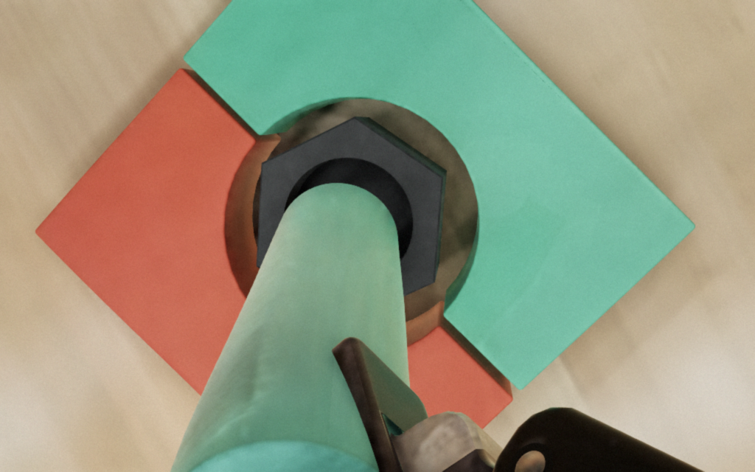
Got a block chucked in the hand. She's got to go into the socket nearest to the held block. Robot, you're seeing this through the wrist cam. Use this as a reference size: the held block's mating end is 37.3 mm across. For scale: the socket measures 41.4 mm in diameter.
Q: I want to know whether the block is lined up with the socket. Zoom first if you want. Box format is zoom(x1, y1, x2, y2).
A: zoom(140, 10, 530, 400)
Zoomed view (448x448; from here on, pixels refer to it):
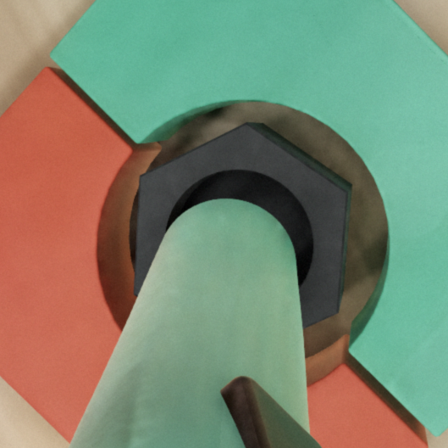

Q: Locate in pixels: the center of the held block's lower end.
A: (227, 264)

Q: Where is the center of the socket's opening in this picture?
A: (238, 244)

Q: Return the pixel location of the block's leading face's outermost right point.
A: (296, 263)

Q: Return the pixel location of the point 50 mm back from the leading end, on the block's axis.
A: (216, 328)

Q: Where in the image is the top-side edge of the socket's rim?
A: (238, 168)

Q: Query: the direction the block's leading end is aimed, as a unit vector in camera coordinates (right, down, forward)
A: [0.00, -0.28, 0.96]

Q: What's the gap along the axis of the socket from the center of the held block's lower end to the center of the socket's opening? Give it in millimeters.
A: Can't tell exactly from nearly end-on: probably 0 to 17 mm. A look from the side would settle it.

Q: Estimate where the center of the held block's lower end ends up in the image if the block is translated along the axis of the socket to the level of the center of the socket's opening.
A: (230, 261)

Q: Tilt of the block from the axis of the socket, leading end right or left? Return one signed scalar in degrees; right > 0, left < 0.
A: -6

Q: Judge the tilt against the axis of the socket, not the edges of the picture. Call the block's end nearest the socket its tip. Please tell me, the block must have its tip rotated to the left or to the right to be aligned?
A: To the right.

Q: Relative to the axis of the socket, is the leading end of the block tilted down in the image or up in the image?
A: up

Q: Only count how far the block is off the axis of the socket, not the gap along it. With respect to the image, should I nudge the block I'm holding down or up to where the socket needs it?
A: up

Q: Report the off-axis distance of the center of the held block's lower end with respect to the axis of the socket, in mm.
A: 5.2 mm
